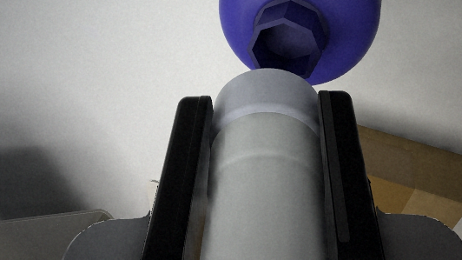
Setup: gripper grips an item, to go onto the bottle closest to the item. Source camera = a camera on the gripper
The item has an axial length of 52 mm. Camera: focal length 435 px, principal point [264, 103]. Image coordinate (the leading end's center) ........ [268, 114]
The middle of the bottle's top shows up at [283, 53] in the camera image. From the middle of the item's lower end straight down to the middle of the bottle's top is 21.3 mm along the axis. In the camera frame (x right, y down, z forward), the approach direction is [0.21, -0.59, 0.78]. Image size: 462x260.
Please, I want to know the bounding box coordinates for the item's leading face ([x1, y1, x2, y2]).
[213, 66, 322, 156]
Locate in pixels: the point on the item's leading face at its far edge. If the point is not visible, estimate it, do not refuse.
[255, 155]
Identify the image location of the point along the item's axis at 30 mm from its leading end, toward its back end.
[265, 215]
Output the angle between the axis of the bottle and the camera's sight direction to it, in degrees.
32°
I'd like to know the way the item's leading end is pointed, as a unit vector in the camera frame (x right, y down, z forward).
[0.02, -0.55, 0.83]
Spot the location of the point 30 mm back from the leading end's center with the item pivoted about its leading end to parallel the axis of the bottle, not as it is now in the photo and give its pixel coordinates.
[233, 218]
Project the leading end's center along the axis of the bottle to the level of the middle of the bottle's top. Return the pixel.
[284, 66]
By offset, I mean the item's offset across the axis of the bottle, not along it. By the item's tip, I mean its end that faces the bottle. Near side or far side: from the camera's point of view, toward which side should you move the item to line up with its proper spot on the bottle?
Near side
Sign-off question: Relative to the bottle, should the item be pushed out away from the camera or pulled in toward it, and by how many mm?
In toward the camera, 3.8 mm
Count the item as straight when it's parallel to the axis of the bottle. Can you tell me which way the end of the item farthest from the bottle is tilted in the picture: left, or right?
Right
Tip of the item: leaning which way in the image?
Left
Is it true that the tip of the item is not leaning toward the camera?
Yes
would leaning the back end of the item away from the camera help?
yes
